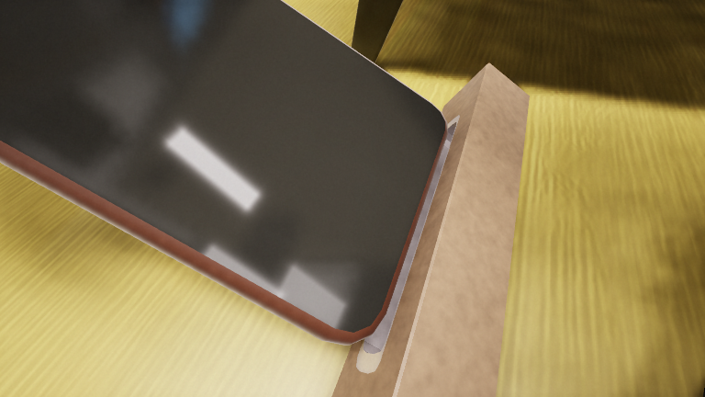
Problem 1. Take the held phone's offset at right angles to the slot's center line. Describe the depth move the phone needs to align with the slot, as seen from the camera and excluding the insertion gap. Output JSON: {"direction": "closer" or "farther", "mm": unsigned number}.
{"direction": "farther", "mm": 4.9}

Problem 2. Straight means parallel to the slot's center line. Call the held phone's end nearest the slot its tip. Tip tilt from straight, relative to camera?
3° toward the camera.

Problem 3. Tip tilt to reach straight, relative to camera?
3° away from the camera.

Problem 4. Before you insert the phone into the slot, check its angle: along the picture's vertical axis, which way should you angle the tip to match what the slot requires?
Down

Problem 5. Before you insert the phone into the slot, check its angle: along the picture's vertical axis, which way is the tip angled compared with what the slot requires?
Up

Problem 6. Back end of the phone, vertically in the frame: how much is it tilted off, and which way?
2°, down
